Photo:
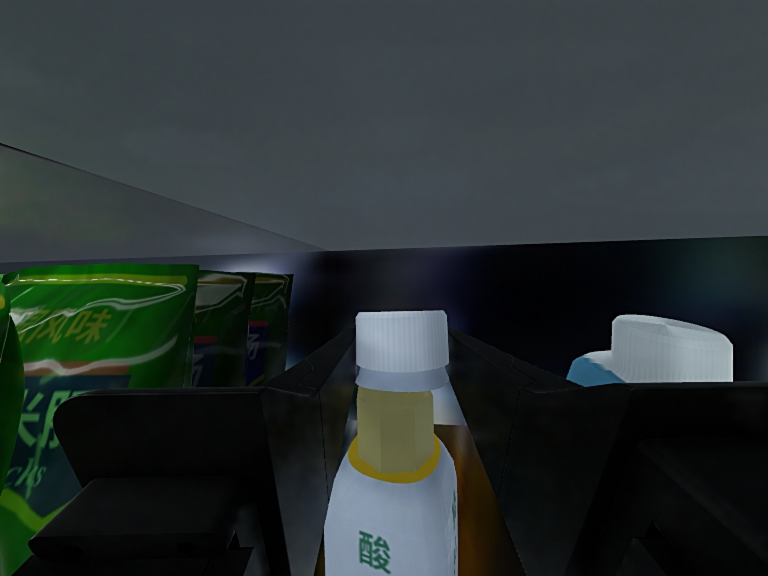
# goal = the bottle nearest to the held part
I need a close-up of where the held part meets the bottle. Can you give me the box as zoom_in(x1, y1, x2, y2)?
zoom_in(310, 280, 480, 450)
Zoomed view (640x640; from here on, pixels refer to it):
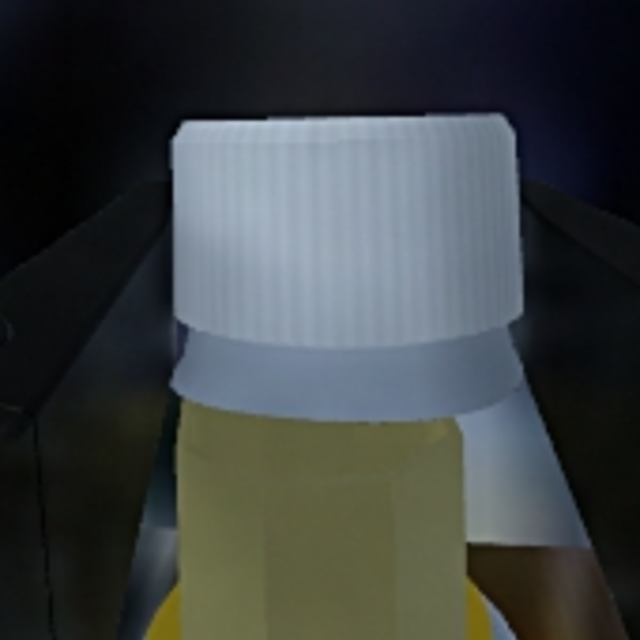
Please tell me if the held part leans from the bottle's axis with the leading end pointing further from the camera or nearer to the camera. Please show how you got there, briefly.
If it were straight, the held part would be seen about 68° from end-on
It's seen about 76° from end-on
Its top leans 76 - 68 = 8° further from the camera, so its leading end points nearer to the camera
Answer: Nearer
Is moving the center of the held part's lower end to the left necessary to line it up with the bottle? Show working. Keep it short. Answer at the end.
Leading end at (348, 367), bottle at (316, 414)
Gap along the axis ≈ 5.2 mm
Pushed straight on, it lands at (349, 415)
Its miss has a component of 32.6 px to the right
Scale that way ≈ 9.36 px/mm
Offset = 32.6 / 9.36 = 3.5 mm
Answer: Yes
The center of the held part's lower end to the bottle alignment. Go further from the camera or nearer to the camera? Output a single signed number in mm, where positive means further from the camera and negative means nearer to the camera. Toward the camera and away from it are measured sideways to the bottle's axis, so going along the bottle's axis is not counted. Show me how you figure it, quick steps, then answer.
Leading end at (348, 367), bottle at (316, 414)
Gap along the axis ≈ 5.2 mm
Pushed straight on, it lands at (349, 415)
Its miss has a component of 1.1 px nearer to the camera
Scale that way ≈ 4.16 px/mm
Offset = 1.1 / 4.16 = 0.3 mm
Answer: 0.3
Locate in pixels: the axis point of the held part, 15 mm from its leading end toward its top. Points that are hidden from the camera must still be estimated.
(344, 224)
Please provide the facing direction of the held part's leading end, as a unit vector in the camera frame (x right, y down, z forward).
[0.02, 1.00, -0.09]
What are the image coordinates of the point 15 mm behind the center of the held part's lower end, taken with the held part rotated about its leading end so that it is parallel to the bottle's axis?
(345, 227)
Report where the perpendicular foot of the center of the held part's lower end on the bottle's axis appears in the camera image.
(315, 366)
